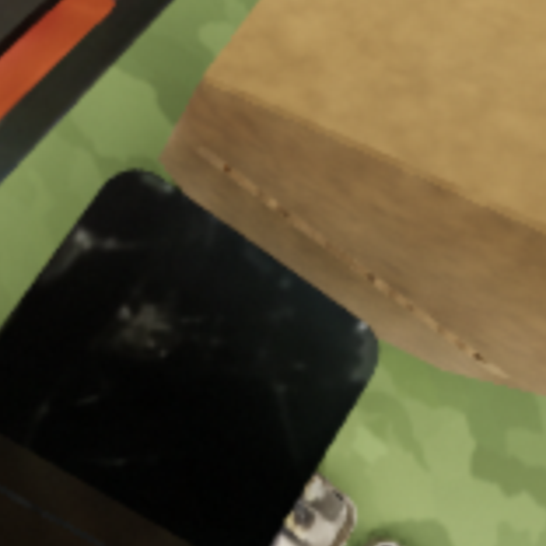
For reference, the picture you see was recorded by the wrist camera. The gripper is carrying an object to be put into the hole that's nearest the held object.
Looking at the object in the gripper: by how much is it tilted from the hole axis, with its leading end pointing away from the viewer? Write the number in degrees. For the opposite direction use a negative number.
-4
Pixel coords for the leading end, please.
(265, 251)
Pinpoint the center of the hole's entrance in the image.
(359, 268)
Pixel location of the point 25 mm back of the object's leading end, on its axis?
(202, 347)
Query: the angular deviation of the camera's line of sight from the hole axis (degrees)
73
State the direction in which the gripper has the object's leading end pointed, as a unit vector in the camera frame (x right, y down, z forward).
[0.55, -0.82, 0.14]
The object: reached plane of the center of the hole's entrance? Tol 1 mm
No
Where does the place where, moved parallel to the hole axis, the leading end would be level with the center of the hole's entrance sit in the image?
(285, 220)
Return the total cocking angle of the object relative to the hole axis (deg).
4
